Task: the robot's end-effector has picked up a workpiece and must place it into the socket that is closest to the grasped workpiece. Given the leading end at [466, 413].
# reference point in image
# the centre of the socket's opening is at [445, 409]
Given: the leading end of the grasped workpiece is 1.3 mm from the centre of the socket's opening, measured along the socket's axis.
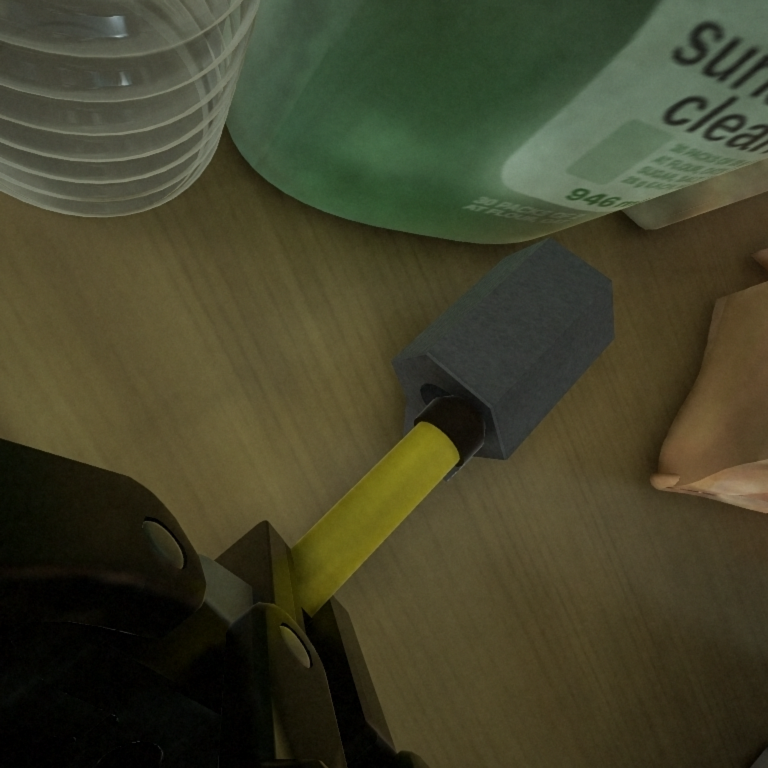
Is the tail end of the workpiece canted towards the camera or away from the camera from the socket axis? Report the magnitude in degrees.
1.3° towards
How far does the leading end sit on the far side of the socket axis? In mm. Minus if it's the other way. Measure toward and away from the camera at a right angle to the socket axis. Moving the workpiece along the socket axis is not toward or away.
-9
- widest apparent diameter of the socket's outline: 68 px
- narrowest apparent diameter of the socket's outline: 27 px
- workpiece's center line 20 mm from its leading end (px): [402, 478]
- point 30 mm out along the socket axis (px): [352, 502]
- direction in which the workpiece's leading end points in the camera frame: [0.69, -0.62, 0.37]
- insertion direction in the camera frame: [0.69, -0.64, 0.35]
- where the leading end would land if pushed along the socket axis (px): [470, 409]
